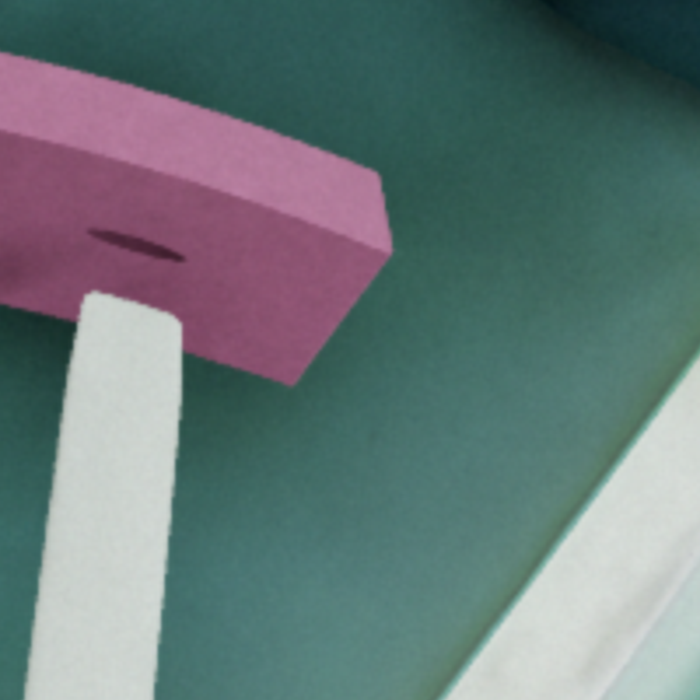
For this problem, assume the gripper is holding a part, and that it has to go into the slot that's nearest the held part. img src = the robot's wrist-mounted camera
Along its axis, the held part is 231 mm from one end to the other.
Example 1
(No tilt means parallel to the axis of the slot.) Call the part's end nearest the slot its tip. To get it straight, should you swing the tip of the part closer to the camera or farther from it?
farther
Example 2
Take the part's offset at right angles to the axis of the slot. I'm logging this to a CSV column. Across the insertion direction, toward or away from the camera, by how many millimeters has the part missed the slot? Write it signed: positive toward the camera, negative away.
3.1
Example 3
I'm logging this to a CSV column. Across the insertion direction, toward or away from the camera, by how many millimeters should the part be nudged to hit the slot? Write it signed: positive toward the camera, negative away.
-3.1
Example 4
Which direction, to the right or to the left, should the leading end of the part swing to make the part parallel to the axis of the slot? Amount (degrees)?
left, 2 degrees
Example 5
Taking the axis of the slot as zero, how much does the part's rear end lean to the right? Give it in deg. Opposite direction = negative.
-2
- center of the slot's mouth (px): (136, 245)
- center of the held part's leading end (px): (134, 304)
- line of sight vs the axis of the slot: 38 degrees
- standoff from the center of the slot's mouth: 21.0 mm
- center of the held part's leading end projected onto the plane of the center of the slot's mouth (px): (138, 232)
